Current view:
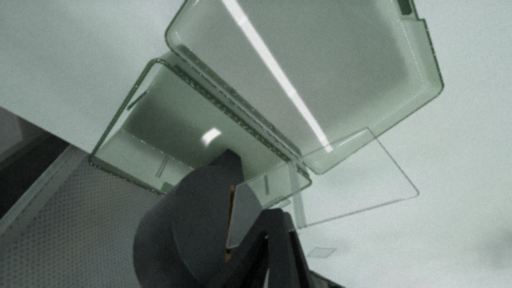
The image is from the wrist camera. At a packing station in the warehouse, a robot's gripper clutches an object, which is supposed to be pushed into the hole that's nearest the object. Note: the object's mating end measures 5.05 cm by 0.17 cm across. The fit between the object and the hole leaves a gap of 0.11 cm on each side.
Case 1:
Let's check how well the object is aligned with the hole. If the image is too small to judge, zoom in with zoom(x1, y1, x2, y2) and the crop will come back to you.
zoom(130, 48, 370, 288)
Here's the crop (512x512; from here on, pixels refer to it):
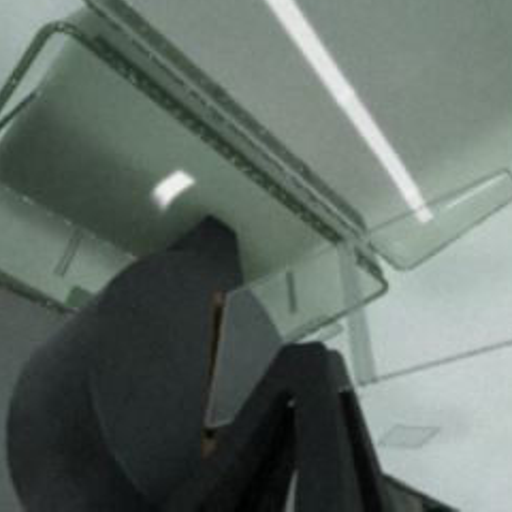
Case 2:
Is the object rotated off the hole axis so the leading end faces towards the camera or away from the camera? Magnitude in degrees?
towards, 3.2°
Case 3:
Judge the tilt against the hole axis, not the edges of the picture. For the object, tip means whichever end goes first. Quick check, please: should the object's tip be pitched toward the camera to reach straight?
No
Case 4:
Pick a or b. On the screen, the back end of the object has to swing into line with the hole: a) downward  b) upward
b
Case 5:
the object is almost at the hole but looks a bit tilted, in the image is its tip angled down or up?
its tip is angled up.
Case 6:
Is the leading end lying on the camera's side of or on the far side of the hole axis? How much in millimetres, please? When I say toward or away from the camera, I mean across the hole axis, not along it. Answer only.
camera's side, 5.6 mm
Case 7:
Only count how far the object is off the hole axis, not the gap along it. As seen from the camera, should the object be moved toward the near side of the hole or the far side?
far
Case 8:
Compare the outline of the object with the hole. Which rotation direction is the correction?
Counterclockwise
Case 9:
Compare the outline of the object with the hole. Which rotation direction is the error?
Clockwise
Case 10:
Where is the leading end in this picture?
(218, 351)
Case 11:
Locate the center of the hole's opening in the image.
(214, 361)
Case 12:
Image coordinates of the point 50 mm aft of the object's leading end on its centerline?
(342, 304)
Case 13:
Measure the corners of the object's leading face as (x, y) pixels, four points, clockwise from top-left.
(226, 293), (229, 295), (207, 428), (204, 426)
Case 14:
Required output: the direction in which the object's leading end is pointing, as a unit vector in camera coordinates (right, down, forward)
[-0.80, 0.44, 0.40]
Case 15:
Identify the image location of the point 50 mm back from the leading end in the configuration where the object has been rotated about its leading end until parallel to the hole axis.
(328, 285)
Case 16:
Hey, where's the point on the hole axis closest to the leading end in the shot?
(230, 352)
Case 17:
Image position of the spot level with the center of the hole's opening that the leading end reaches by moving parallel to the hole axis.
(202, 361)
